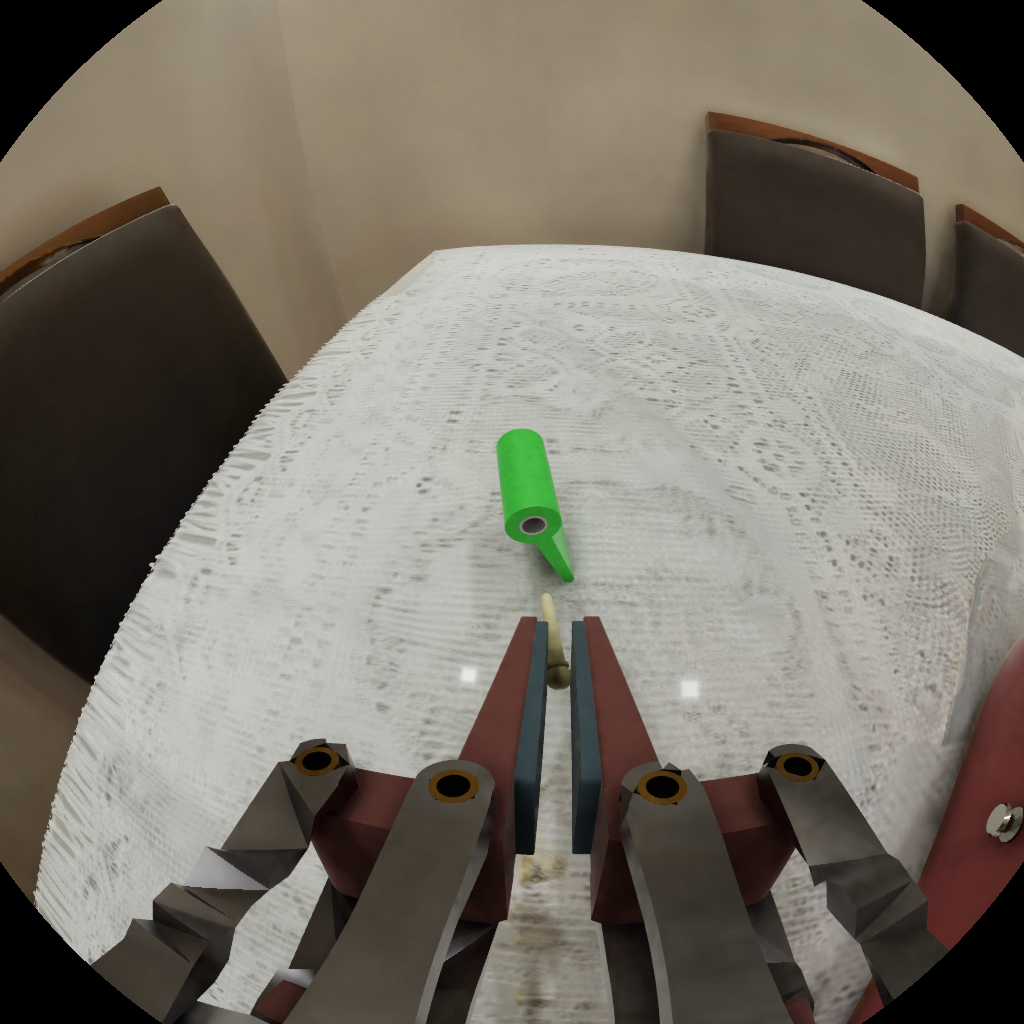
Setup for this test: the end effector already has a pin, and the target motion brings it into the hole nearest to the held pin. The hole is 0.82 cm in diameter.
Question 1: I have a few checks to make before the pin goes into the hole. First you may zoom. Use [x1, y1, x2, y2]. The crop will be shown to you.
[390, 450, 630, 690]
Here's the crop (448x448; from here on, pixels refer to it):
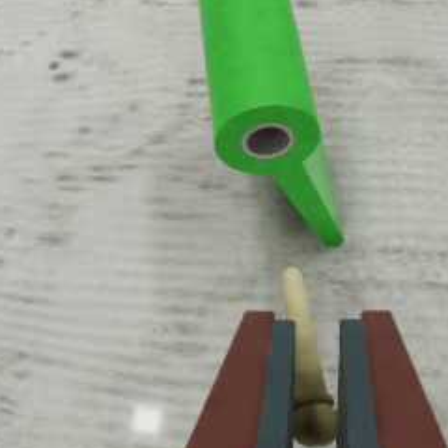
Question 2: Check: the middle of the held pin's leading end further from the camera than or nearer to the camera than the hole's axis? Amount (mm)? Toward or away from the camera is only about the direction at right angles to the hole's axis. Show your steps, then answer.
Leading end at (290,271), hole at (267,141)
Gap along the axis ≈ 29.9 mm
Pushed straight in, it lands at (267,132)
Its miss has a component of 8.5 px nearer to the camera
Scale that way ≈ 3.43 px/mm
Offset = 8.5 / 3.43 = 2.5 mm
Answer: Nearer, 2.5 mm
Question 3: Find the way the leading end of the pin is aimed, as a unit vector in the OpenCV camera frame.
[-0.10, -0.74, 0.67]
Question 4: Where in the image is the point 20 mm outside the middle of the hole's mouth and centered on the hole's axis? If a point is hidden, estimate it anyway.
(282,229)
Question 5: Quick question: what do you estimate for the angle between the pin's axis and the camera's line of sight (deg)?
60°
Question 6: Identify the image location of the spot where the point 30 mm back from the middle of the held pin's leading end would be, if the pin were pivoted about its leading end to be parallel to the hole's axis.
(319,446)
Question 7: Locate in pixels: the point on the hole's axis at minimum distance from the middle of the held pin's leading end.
(290,279)
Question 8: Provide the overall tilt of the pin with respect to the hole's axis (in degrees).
0°
